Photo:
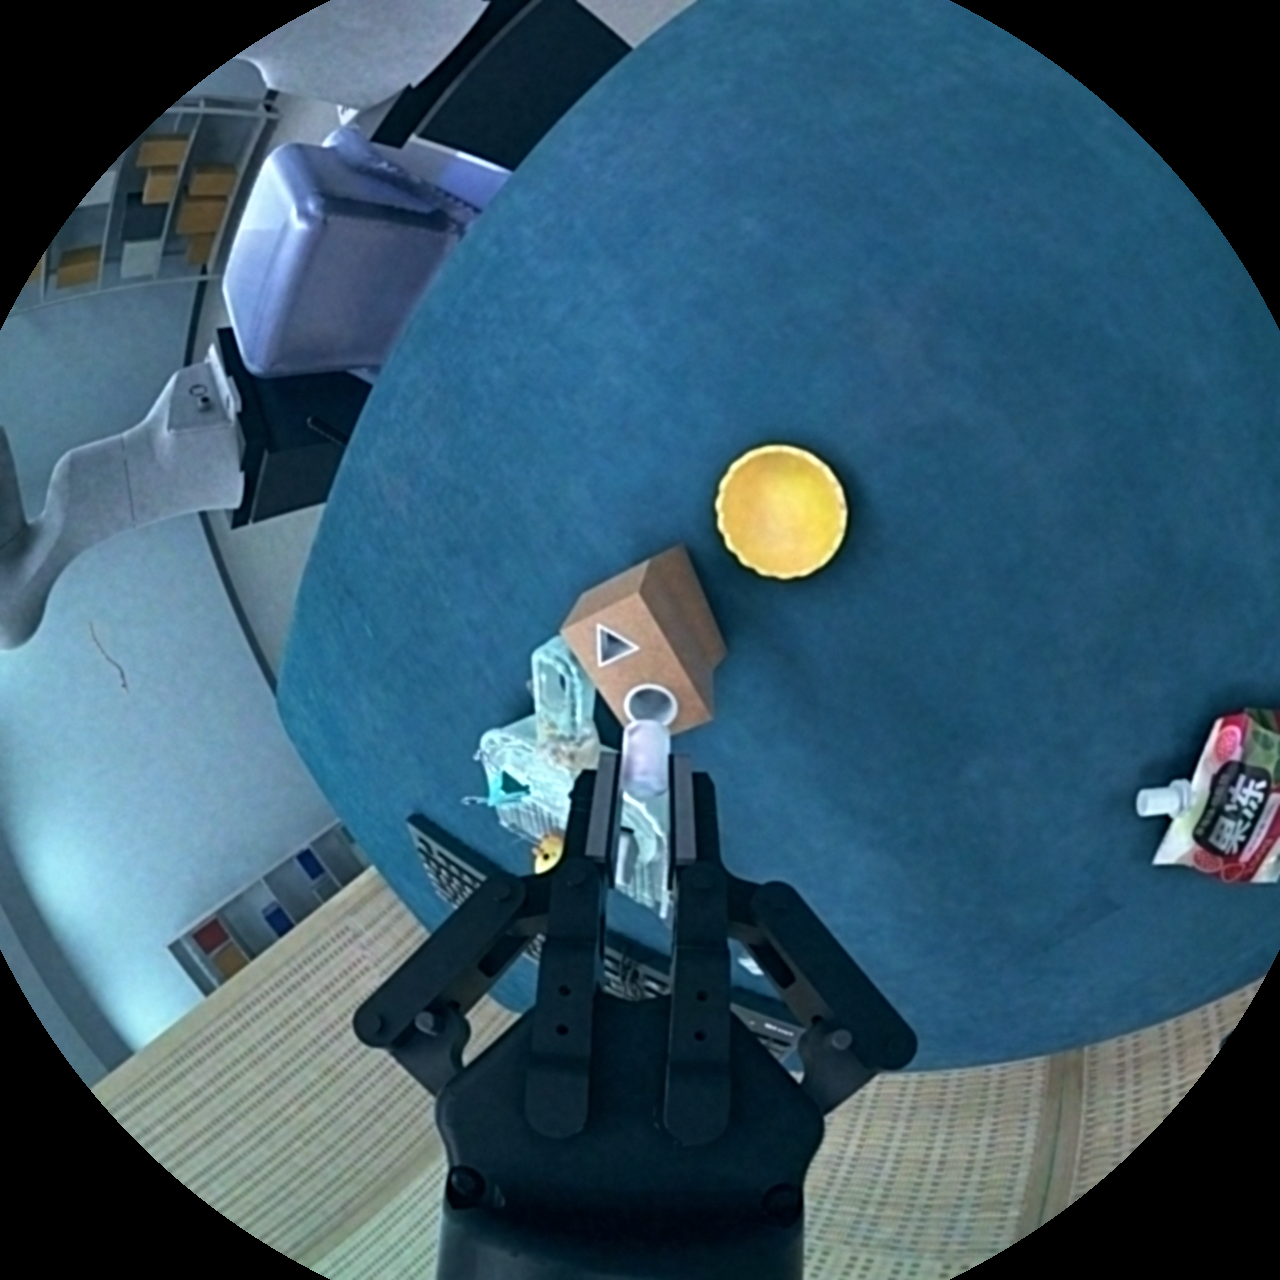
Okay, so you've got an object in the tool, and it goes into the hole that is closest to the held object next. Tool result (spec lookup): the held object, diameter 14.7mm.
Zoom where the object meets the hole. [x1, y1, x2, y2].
[570, 680, 720, 830]
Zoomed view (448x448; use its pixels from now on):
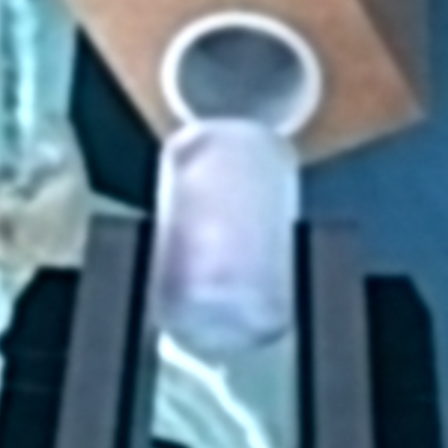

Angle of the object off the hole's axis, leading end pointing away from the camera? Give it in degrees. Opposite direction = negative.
-22

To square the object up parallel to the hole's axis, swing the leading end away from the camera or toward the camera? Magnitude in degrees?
22° away

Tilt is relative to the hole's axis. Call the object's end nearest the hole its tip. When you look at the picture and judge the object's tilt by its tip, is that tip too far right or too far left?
The tip is too far left.

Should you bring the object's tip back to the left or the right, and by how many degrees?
The right, 7°

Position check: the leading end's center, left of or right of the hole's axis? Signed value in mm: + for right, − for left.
0

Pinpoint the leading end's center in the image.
(230, 149)

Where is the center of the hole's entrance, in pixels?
(241, 81)

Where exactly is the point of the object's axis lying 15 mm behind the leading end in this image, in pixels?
(225, 272)

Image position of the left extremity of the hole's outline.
(174, 69)

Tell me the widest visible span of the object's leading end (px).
135

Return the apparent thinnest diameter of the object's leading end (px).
69

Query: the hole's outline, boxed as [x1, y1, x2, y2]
[174, 24, 307, 135]

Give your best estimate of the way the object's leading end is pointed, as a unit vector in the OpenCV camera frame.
[0.04, -0.75, 0.66]

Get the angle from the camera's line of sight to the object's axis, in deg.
59

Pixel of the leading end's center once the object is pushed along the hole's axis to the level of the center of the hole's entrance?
(242, 80)
